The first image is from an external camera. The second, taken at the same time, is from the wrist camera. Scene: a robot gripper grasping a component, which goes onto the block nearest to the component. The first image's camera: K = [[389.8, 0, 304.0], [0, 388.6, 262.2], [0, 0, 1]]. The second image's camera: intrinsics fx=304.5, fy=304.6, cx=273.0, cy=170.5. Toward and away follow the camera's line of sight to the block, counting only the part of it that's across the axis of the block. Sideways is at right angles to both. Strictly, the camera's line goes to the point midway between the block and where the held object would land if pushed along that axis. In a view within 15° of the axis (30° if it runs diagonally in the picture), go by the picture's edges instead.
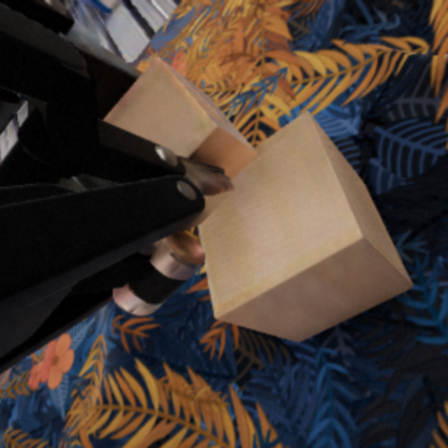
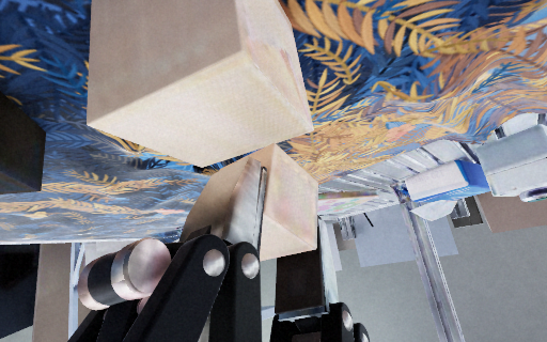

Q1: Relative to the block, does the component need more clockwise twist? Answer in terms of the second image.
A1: Yes.
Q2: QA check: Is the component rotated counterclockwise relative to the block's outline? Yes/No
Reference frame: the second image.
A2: Yes
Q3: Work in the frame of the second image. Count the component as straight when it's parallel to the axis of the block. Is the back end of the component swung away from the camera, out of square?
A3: No
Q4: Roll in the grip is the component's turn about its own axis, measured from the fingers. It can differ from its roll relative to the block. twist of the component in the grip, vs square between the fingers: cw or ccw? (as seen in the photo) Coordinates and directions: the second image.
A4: ccw
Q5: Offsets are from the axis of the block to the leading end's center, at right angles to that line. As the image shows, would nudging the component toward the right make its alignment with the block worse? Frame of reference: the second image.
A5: Yes
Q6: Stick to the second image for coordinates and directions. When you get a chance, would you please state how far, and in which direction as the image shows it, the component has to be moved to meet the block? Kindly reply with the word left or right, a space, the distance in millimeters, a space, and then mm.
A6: left 18.5 mm
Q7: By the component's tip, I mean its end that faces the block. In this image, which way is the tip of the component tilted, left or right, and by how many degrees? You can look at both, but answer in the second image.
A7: Right, 15.3 degrees
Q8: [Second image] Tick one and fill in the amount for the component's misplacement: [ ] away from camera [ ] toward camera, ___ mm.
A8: Away from camera, 17.4 mm
